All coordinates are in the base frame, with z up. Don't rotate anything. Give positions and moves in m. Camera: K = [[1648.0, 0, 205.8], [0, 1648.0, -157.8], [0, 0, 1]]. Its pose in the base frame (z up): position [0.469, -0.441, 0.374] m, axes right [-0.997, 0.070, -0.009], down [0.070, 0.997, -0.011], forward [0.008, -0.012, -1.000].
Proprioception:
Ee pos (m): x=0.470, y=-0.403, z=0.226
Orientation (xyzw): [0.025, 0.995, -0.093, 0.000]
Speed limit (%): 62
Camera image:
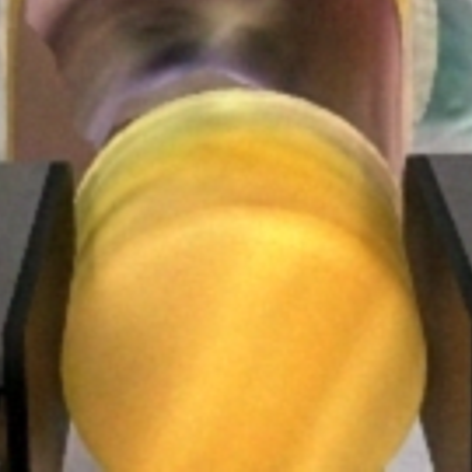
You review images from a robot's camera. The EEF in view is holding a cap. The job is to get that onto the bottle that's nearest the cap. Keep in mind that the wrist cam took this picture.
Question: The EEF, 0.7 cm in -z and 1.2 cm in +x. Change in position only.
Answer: x=0.012, y=0.000, z=-0.007

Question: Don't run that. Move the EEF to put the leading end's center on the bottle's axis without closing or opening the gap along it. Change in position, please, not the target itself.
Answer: x=0.004, y=0.000, z=0.000
